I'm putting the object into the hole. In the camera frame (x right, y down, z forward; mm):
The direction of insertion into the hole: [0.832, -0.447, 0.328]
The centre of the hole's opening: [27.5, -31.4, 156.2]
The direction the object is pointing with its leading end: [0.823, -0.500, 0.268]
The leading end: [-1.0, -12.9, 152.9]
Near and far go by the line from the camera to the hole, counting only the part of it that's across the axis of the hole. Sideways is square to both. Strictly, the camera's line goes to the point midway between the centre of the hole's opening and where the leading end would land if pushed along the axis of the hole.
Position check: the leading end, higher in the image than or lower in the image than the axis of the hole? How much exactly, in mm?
3.6 mm lower

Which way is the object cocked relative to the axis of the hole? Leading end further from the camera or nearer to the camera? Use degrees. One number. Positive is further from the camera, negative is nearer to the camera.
-3

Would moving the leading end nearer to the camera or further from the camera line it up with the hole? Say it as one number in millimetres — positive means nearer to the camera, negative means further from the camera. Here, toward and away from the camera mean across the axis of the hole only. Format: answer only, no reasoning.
7.8

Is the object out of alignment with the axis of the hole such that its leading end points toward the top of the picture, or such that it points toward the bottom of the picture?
up
